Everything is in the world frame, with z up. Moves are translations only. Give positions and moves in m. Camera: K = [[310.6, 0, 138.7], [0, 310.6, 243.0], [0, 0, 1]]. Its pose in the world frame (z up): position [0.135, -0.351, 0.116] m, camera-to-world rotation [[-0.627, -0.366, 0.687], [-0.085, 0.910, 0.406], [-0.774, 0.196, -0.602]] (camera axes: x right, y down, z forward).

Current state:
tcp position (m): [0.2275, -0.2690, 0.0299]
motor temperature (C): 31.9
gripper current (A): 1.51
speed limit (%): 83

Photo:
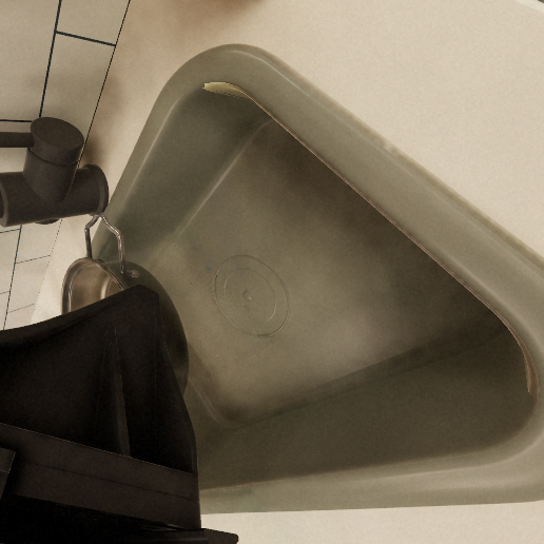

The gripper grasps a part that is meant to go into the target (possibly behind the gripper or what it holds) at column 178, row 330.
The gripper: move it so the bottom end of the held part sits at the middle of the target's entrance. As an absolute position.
[0.2046, -0.2829, 0.0230]
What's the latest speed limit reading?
83%
